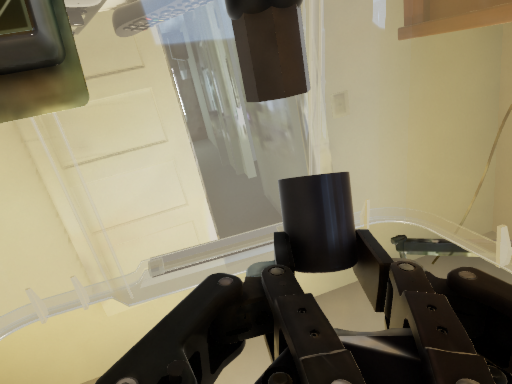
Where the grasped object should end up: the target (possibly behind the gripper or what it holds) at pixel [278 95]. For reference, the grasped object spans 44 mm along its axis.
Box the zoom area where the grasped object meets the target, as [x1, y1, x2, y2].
[180, 60, 440, 320]
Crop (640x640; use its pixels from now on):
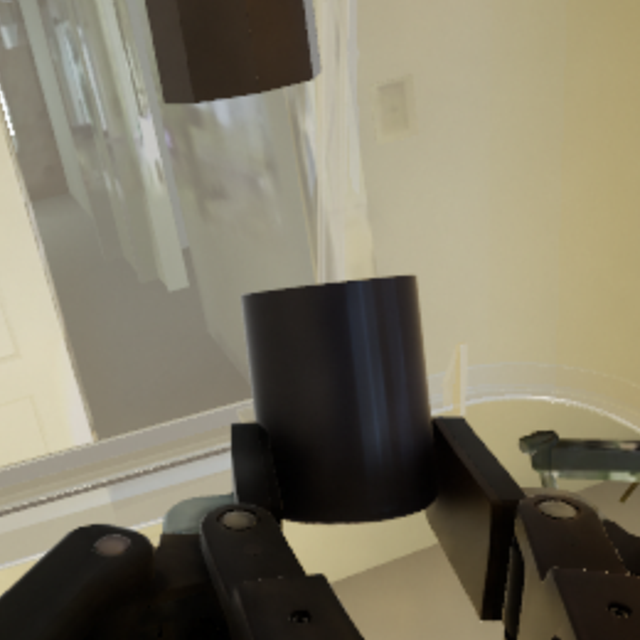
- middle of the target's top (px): (243, 88)
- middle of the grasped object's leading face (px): (326, 285)
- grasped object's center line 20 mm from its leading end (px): (338, 385)
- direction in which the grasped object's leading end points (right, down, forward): [-0.11, -0.99, -0.01]
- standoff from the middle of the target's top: 40.5 mm
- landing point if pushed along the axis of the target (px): (298, 76)
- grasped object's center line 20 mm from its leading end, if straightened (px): (339, 375)
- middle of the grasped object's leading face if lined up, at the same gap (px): (276, 297)
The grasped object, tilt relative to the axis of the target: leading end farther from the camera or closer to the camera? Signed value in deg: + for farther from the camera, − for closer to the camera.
20
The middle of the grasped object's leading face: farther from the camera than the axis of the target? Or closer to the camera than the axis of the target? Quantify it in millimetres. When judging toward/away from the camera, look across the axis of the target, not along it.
Hard to tell from this view: probably between 12.0 mm closer and 6.0 mm farther. I'd look again from closer, or from another side.
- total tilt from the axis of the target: 20°
